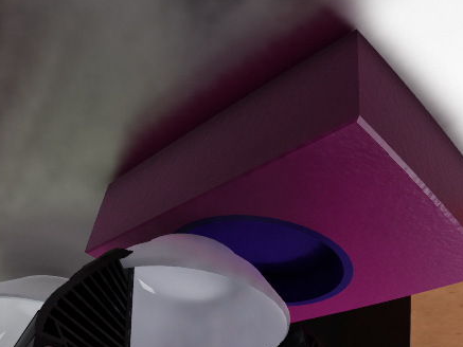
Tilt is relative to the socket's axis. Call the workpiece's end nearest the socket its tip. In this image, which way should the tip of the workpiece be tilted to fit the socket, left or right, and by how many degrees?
Right, 5 degrees

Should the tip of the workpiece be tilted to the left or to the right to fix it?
The tip should be tilted to the right.

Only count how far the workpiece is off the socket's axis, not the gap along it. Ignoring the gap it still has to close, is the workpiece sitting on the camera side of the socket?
Yes

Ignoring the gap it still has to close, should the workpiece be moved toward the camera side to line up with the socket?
No

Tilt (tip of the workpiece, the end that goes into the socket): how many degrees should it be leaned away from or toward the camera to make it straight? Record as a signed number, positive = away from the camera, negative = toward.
-7°

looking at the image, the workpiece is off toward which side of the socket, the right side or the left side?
the left side

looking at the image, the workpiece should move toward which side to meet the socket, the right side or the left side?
the right side
